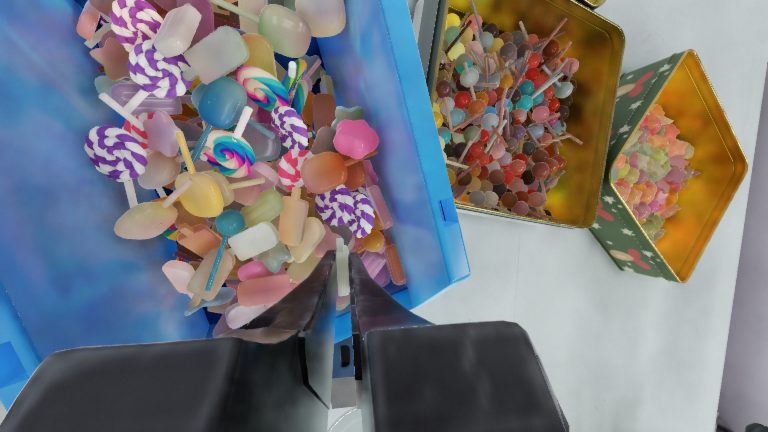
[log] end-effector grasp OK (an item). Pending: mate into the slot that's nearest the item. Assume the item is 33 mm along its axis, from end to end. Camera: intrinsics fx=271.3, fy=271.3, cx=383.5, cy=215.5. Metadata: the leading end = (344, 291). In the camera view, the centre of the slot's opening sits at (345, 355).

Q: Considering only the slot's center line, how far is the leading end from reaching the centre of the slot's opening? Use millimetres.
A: 58.0 mm
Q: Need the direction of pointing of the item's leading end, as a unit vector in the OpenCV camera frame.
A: [-0.02, 0.92, 0.39]
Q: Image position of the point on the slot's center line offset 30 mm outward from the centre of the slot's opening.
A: (343, 326)
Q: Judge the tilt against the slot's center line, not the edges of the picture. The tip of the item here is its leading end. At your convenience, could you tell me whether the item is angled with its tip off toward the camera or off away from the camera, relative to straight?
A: Toward
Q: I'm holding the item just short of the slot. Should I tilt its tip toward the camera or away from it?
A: Away from the camera.
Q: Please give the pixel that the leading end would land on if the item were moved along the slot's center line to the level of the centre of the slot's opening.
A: (347, 353)
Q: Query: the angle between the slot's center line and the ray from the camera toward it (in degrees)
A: 32 degrees
